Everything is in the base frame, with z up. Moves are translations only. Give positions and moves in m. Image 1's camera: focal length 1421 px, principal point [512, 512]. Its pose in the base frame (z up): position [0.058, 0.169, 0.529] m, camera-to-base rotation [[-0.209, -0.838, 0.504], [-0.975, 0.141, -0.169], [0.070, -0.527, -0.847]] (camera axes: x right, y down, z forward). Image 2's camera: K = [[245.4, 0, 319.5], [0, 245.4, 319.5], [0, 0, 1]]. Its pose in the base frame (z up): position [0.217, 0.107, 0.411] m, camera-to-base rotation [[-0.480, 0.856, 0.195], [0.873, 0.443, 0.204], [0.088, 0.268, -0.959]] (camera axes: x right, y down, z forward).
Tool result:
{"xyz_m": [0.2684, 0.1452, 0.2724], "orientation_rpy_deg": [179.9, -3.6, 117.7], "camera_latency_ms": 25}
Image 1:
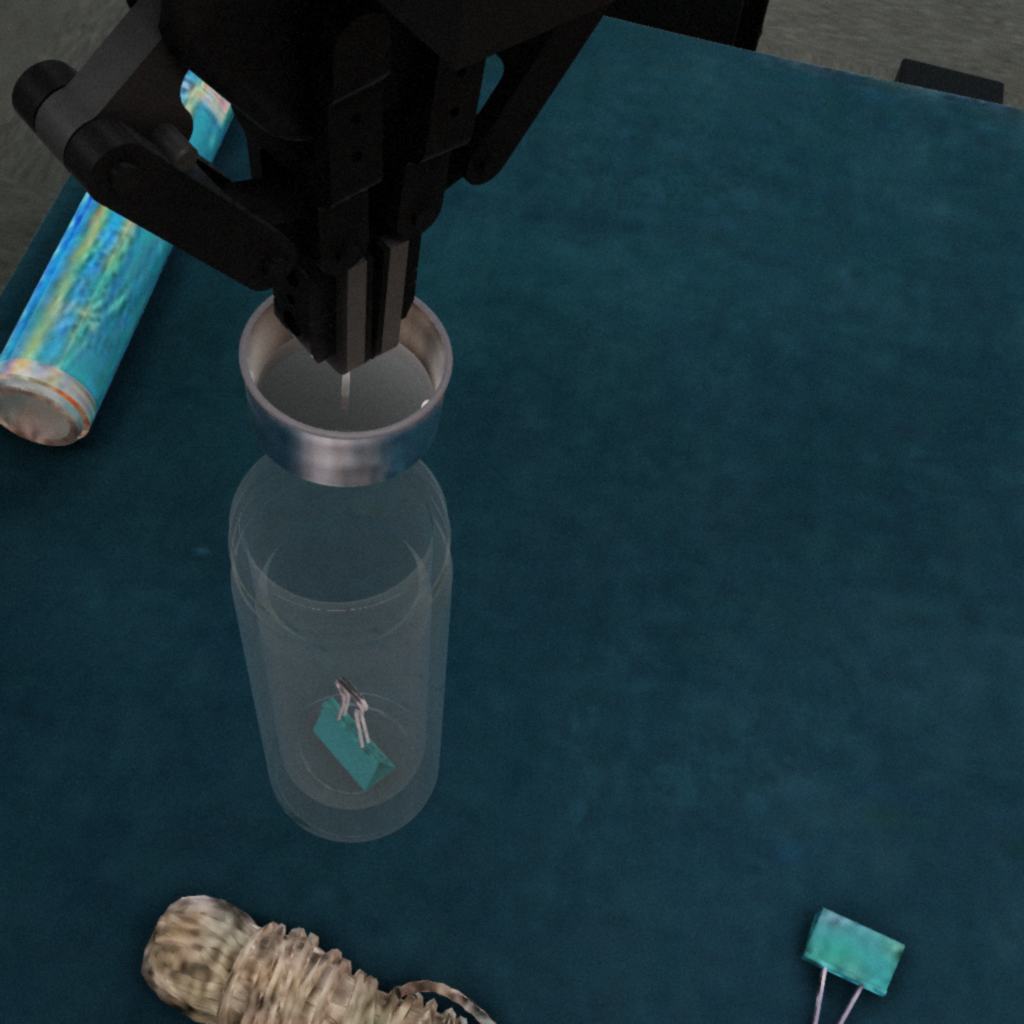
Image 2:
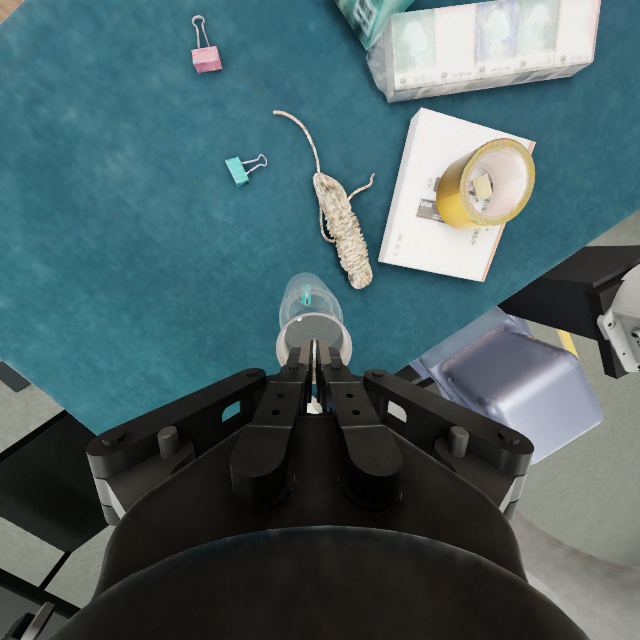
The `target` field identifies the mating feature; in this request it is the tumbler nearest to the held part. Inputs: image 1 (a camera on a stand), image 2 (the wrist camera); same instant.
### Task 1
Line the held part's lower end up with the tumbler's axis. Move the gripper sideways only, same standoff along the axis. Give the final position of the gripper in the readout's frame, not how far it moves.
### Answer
[0.2709, 0.1480, 0.2724]

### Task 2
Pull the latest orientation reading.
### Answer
[179.9, -3.6, 117.7]

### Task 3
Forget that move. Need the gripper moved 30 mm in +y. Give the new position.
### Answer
[0.2684, 0.1752, 0.2724]
